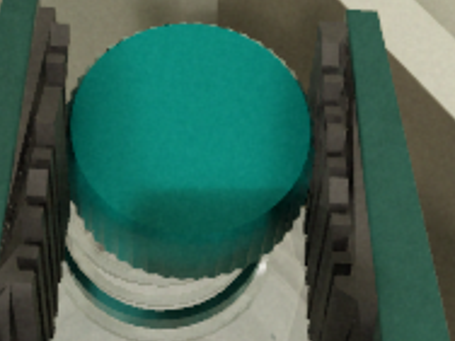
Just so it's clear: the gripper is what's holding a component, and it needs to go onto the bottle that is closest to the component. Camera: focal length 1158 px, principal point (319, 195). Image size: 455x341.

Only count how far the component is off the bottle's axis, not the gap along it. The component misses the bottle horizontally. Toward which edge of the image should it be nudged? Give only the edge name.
left
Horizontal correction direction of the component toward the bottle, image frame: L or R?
L
